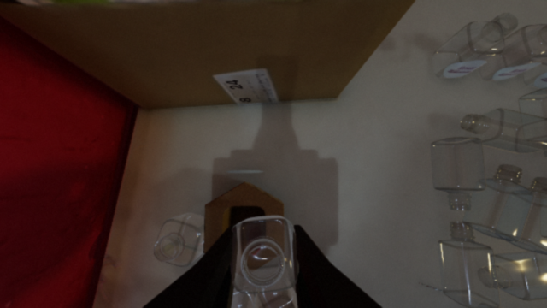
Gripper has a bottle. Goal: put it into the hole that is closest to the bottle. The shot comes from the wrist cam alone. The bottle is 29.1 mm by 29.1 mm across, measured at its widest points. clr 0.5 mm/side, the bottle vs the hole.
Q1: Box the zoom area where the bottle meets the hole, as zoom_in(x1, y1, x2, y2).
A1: zoom_in(200, 160, 340, 300)
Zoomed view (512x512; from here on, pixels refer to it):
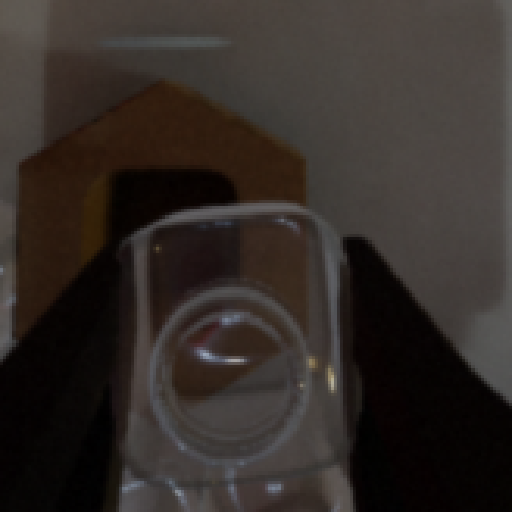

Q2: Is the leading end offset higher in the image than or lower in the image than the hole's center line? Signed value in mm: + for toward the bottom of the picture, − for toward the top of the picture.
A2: 4

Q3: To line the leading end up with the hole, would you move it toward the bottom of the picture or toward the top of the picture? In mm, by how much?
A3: up, 4 mm

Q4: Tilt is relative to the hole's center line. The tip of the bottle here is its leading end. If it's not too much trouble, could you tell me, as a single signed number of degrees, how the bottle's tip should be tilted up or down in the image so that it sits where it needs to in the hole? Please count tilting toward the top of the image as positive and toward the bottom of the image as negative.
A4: +4.9°

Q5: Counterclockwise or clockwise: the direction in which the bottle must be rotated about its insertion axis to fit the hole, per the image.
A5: clockwise

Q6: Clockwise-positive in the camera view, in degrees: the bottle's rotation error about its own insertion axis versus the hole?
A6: -4.9°

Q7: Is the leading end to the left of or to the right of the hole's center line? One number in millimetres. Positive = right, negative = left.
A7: 15

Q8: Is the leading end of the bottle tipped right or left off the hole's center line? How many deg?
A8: left, 0.8 deg

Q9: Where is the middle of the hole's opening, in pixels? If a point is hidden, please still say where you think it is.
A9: (161, 248)

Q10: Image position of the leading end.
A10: (239, 295)

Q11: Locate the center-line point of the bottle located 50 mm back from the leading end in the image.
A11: (231, 364)

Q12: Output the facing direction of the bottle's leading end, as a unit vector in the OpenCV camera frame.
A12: [-0.02, 0.23, 0.97]

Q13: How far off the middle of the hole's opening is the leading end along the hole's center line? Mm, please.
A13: Can't tell exactly from nearly end-on: probably 18 to 35 mm. A look from the side would settle it.

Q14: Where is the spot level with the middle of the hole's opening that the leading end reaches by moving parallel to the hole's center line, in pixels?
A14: (242, 269)

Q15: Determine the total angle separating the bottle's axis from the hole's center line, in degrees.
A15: 4.9 deg
